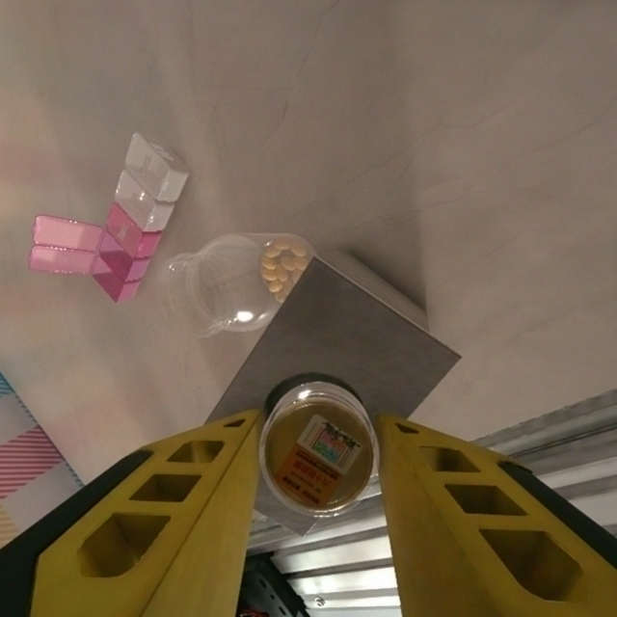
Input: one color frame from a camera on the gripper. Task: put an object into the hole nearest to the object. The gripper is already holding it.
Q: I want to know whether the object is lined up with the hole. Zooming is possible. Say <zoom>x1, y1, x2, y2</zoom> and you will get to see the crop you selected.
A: <zoom>210, 320, 410, 520</zoom>
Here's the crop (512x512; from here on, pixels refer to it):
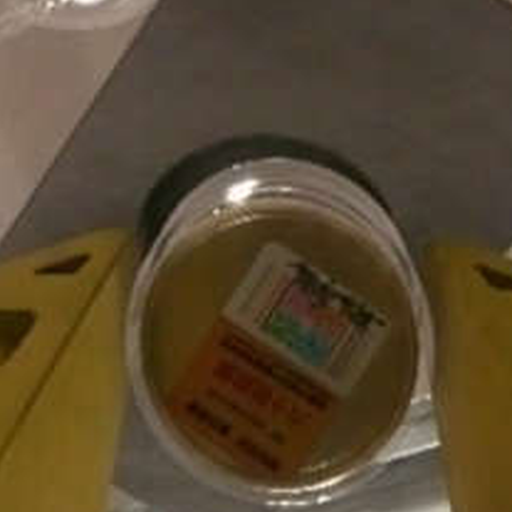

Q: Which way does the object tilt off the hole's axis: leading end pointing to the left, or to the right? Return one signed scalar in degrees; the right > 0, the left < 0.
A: +1

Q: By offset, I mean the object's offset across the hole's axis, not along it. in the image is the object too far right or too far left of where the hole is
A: too far right

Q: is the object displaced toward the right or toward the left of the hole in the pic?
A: toward the right

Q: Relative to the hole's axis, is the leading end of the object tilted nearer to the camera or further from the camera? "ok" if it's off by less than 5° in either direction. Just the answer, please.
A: further

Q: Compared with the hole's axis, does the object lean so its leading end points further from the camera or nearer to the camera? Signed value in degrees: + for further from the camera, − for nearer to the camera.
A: +16

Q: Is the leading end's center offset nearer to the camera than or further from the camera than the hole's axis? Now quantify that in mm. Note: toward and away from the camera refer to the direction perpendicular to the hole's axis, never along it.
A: 0 mm

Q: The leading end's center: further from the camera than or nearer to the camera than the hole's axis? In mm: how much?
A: 0 mm
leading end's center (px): [279, 292]
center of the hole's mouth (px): [265, 258]
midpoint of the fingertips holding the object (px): [278, 260]
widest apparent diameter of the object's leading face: 274 px
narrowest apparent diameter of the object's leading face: 261 px
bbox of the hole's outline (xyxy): [132, 134, 400, 371]
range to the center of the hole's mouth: 11.1 cm
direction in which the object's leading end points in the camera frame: [0.07, 0.06, 1.00]
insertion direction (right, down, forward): [0.05, -0.21, 0.98]
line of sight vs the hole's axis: 37°
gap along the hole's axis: 7 mm
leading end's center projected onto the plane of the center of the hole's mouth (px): [280, 259]
